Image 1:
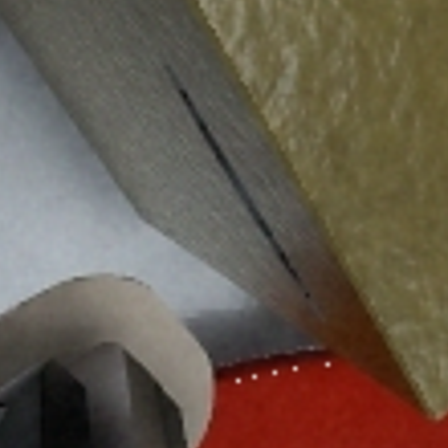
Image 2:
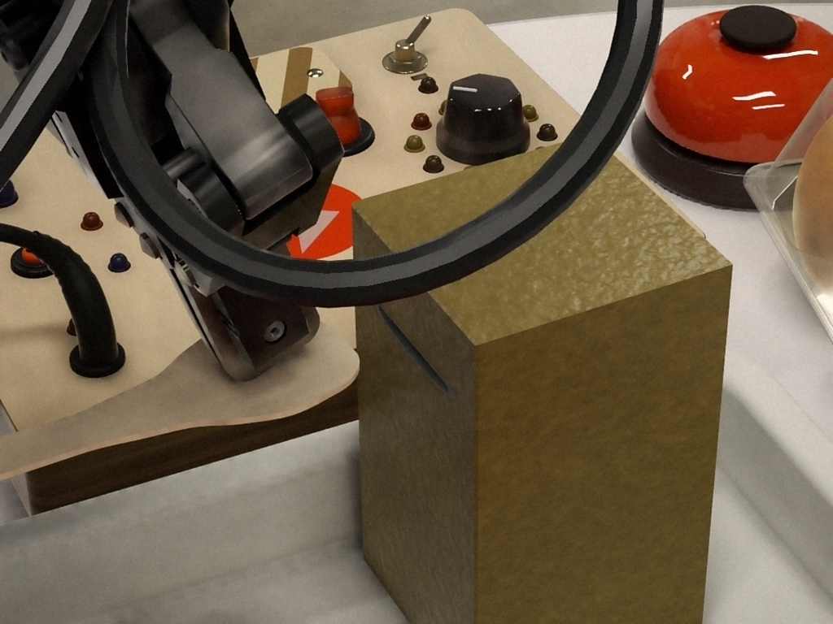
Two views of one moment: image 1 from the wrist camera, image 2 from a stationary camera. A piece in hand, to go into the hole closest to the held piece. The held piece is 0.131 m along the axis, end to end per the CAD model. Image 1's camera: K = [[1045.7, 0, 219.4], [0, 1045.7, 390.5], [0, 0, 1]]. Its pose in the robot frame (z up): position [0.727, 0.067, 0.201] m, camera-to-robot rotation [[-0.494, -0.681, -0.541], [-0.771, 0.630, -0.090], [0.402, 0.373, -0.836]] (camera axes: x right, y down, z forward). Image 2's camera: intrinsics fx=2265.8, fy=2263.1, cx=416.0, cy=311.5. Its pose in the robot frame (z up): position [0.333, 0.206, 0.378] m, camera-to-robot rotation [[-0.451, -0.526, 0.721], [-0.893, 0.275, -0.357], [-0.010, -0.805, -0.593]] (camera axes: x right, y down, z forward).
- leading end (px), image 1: (179, 320)
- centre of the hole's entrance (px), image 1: (247, 201)
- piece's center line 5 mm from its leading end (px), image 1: (146, 351)
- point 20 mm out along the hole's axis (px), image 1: (118, 304)
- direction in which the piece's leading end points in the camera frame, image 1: [0.72, -0.69, 0.09]
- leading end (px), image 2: (345, 343)
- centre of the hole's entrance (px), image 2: (412, 351)
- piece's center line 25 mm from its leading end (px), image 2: (236, 378)
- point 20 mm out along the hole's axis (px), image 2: (326, 378)
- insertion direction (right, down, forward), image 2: [0.89, -0.27, 0.36]
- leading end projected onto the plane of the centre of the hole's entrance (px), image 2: (416, 321)
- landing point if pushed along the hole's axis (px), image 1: (289, 231)
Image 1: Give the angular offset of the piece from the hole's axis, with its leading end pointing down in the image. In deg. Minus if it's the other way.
-4
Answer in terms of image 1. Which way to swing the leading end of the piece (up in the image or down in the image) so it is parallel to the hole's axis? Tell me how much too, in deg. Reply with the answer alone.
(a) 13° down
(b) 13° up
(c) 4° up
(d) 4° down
d
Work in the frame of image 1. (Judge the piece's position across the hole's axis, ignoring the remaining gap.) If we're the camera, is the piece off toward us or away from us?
toward us
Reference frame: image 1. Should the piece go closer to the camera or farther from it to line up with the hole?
Farther
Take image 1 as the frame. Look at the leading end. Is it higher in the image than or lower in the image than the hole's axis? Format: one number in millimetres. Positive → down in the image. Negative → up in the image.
6
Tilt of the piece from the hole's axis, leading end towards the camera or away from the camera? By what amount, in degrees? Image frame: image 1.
0°
